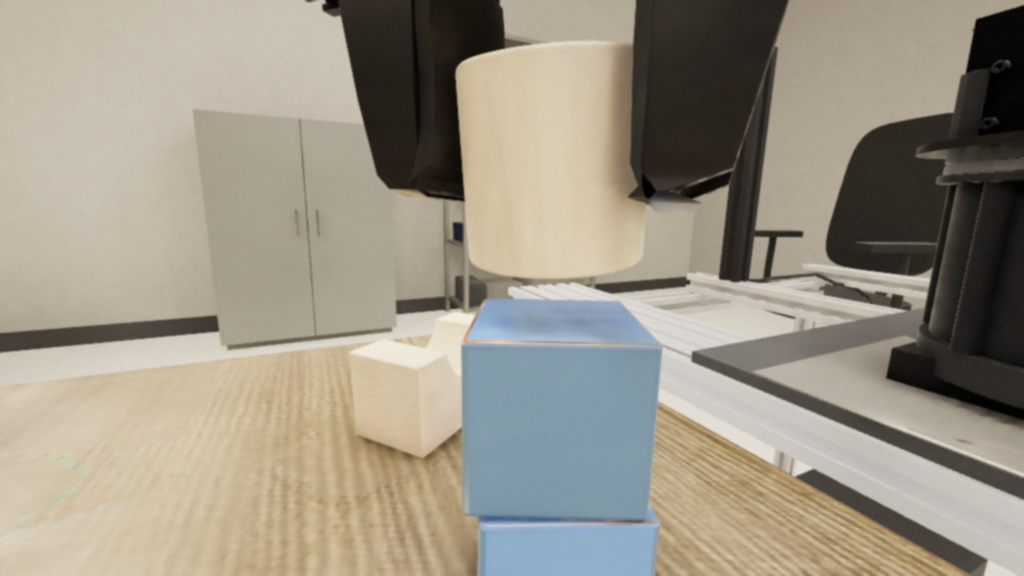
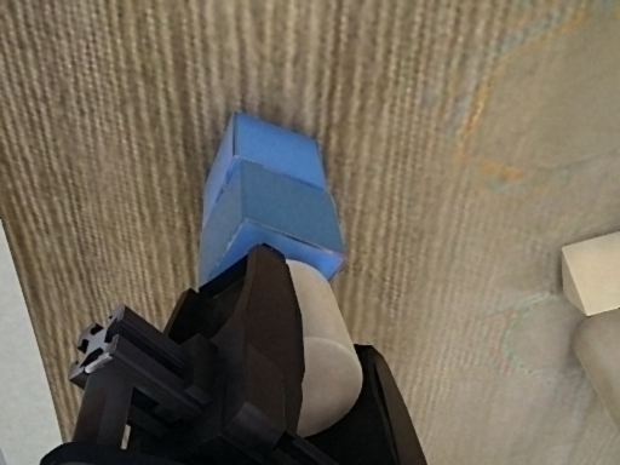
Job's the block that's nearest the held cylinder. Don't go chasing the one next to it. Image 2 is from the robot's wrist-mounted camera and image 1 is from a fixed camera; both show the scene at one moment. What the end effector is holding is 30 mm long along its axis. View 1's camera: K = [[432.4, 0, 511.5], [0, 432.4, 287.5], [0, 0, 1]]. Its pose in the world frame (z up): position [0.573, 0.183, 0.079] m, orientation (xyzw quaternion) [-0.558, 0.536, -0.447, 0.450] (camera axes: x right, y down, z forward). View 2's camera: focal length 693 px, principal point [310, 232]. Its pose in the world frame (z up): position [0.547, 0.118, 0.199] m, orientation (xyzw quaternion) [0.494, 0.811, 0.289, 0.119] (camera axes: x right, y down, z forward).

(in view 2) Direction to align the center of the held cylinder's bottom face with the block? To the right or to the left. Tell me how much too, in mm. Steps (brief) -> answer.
Leading end at [275, 308], block at [270, 278]
Gap along the axis ≈ 11.2 mm
Pushed straight on, it lands at [273, 279]
Its miss has a component of 2.3 px to the right
Scale that way ≈ 3.83 px/mm
Offset = 2.3 / 3.83 = 0.6 mm
Answer: 0.6 mm left
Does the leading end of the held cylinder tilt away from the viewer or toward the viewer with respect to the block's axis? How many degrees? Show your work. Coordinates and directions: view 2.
Leading end at [275, 308]
10 mm back along its center line: [282, 333]
If it were straight, that would be at [277, 336]
The difference has a component of 2.5 px toward the viewer
At about 3.04 px/mm, that's 2.5 / 3.04 = 0.8 mm
Its rear end leans asin(0.8 / 10) = 5° that way, so its leading end points away from the viewer
Answer: 5° away
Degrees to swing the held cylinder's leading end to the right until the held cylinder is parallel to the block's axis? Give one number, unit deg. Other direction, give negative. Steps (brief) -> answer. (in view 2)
Leading end at [275, 308]
10 mm back along its center line: [282, 333]
If it were straight, that would be at [277, 336]
The difference has a component of 4.8 px to the right
At about 4.22 px/mm, that's 4.8 / 4.22 = 1.1 mm
Its rear end leans asin(1.1 / 10) = 6° that way, so its leading end points to the left
Answer: 6
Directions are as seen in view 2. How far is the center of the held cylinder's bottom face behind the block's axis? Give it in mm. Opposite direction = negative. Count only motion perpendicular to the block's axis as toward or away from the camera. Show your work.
View 2: leading end at [275, 308], block at [270, 278]
View 1: leading end at [554, 254], block at [555, 316]
Let g be the gap along the axis, d the offset away from view 2's camera, and s the offset to the right in view 2
s ≈ 0.6 mm
In view 2 it looks 7.3 mm out along the axis: 0.64 g + 0.77 d = 7.3
In view 1 it looks 10.7 mm out along the axis: 0.97 g + 0.21 d - 0.15 s = 10.7
Solving: g = 11.1 mm, d = 0.3 mm
Answer: 0.3
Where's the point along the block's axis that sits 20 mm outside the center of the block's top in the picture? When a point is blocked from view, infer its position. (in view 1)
[559, 202]
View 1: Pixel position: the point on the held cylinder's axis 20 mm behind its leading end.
[553, 131]
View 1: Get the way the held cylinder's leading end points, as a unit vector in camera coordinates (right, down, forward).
[0.04, 0.95, 0.32]
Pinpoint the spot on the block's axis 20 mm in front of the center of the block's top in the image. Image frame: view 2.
[274, 332]
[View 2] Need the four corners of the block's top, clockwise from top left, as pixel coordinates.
[243, 216], [348, 257], [294, 333], [194, 299]
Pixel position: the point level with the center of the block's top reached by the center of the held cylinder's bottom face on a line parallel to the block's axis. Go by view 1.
[552, 317]
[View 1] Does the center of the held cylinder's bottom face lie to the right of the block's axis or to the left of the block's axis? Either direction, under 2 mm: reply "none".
none
